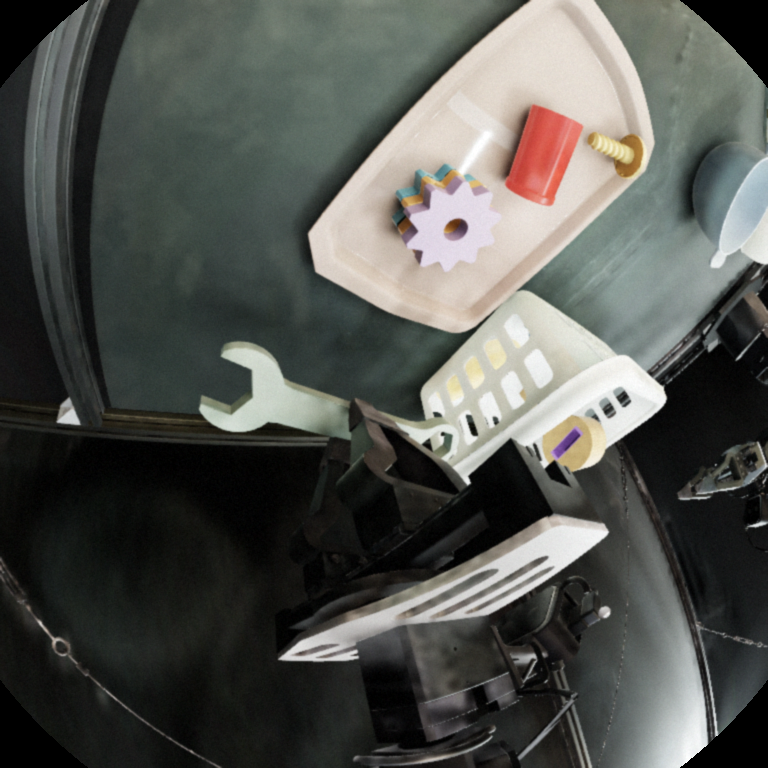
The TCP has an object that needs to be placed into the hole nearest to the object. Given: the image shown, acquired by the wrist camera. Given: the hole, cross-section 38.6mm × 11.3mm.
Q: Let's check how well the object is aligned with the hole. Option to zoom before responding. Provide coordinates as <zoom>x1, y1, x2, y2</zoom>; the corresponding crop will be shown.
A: <zoom>220, 270, 640, 690</zoom>
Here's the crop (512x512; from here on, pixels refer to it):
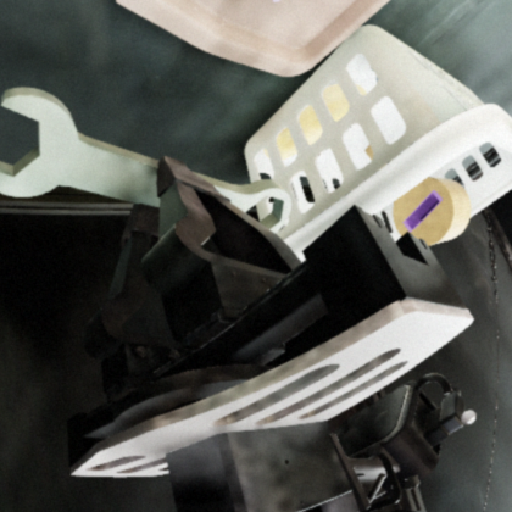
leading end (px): (280, 218)
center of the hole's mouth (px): (422, 211)
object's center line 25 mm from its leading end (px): (250, 210)
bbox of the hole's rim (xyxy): [405, 192, 439, 229]
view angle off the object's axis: 42°
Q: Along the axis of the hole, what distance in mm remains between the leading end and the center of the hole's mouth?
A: Hard to tell from this far: roughly 184 to 225 mm. A closer look would help.
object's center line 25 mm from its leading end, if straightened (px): (249, 218)
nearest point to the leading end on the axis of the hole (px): (286, 219)
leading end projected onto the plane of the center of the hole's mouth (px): (418, 211)
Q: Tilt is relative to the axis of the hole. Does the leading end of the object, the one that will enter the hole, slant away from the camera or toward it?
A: away
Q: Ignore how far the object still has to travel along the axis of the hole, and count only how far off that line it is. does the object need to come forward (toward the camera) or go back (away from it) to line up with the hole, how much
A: forward, 4.6 mm
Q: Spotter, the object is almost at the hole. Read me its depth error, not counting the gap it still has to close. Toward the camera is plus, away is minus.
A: -4.6 mm
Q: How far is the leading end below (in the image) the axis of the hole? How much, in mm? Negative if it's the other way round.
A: -0.7
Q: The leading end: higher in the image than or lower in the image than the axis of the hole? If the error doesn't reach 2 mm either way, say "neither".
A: neither
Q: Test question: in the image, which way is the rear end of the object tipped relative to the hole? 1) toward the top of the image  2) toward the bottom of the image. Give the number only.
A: 1
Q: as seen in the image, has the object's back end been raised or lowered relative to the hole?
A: it's been raised.
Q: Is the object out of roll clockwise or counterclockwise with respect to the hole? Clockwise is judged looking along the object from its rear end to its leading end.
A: counterclockwise
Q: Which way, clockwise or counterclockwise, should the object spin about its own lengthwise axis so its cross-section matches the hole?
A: clockwise
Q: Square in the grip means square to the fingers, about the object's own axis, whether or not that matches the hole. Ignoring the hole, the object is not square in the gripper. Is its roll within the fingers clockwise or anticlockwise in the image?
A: Anticlockwise
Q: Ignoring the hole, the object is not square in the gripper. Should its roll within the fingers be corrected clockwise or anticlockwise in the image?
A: Clockwise
